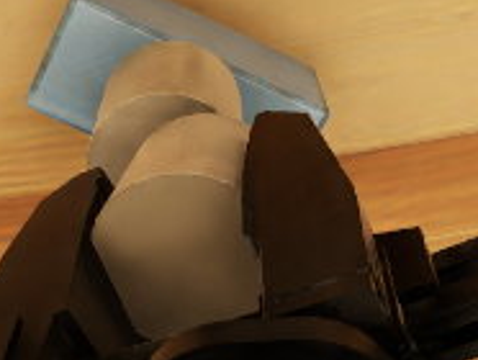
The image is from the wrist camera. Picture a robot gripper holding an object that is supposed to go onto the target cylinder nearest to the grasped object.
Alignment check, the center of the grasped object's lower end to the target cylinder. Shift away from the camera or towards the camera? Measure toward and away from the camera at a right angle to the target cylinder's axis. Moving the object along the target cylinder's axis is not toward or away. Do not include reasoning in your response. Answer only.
Towards
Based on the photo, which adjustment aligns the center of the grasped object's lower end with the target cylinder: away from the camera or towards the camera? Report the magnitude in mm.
Towards, 1.4 mm
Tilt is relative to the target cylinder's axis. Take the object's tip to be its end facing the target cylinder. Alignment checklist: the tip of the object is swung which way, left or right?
right
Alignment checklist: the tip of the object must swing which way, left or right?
left
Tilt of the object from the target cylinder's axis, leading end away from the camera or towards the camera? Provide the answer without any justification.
Away
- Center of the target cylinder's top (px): (166, 167)
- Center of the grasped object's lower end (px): (210, 190)
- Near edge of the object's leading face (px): (215, 113)
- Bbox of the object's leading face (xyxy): [129, 112, 292, 264]
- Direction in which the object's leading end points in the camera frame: [0.14, -0.14, 0.98]
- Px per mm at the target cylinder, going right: 5.6
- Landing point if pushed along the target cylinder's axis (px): (209, 176)
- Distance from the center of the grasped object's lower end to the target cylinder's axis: 8.0 mm
